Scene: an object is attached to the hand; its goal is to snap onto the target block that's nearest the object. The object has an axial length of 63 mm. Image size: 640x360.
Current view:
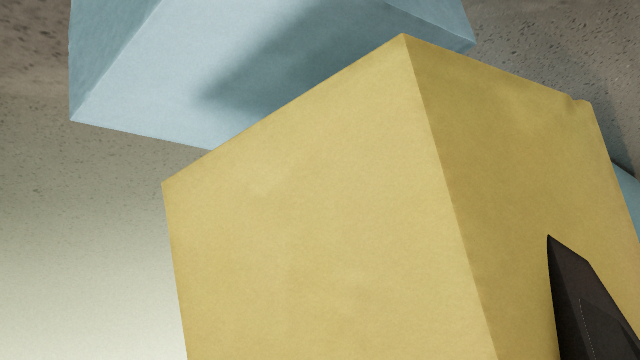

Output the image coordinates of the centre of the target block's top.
(275, 81)

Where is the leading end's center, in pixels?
(379, 141)

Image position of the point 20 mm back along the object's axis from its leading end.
(403, 241)

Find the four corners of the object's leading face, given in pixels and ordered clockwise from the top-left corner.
(160, 181), (401, 26), (591, 101), (368, 199)

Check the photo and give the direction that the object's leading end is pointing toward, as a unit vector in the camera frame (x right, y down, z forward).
[-0.19, -0.94, 0.29]

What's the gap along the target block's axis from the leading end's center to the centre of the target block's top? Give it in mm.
20.1 mm

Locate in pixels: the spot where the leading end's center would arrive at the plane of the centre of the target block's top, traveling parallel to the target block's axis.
(356, 57)

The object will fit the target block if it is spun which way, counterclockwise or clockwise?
counterclockwise

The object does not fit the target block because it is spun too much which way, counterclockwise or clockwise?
clockwise

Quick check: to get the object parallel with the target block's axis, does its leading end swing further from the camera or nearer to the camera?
Further

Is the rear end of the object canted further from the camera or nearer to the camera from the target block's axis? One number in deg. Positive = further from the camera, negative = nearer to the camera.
8

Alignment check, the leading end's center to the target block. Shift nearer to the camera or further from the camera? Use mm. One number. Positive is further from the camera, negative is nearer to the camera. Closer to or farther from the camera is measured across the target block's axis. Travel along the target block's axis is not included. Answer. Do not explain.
1.8

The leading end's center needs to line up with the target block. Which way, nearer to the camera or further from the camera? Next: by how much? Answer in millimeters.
1.8 mm further
